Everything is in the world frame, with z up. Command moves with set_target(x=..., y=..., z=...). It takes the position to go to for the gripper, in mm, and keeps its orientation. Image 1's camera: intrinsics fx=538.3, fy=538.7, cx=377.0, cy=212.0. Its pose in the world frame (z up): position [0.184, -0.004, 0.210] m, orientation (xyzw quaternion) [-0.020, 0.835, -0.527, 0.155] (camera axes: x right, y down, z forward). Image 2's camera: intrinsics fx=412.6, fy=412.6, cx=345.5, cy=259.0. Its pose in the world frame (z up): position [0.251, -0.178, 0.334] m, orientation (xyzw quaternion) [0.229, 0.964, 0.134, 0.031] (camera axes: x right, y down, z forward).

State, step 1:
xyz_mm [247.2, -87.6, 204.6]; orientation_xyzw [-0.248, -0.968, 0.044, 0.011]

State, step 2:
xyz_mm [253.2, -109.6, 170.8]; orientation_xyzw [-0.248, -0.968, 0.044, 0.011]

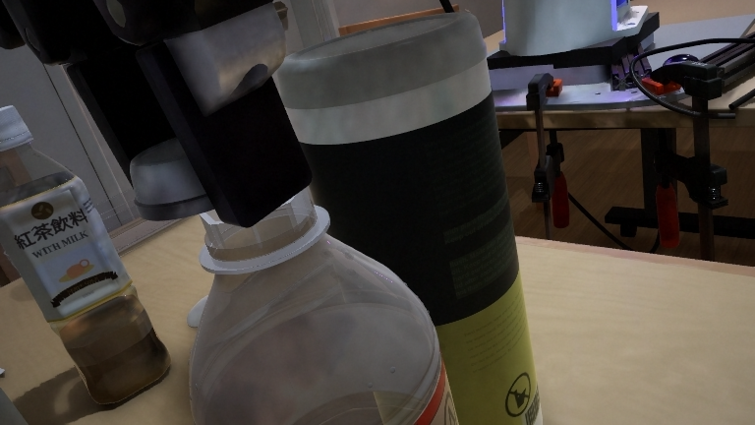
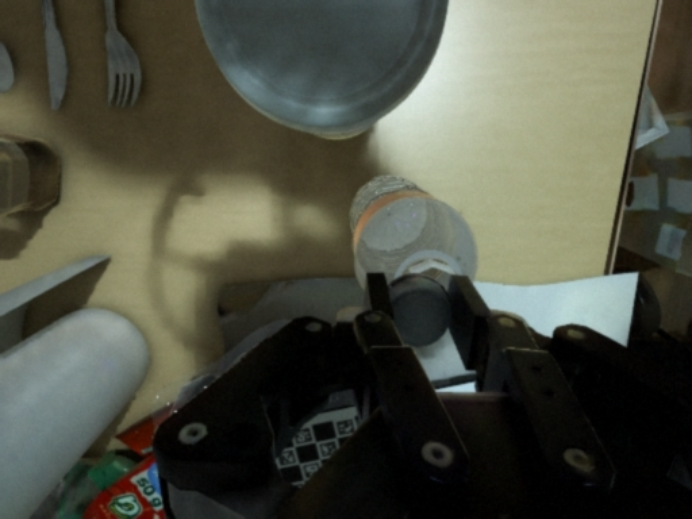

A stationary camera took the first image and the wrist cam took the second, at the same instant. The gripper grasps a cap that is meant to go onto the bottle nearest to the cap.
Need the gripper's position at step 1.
[247.2, -87.6, 204.6]
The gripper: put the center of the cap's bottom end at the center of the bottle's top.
set_target(x=243.4, y=-110.8, z=166.9)
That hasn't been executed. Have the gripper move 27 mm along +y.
set_target(x=253.2, y=-82.6, z=170.8)
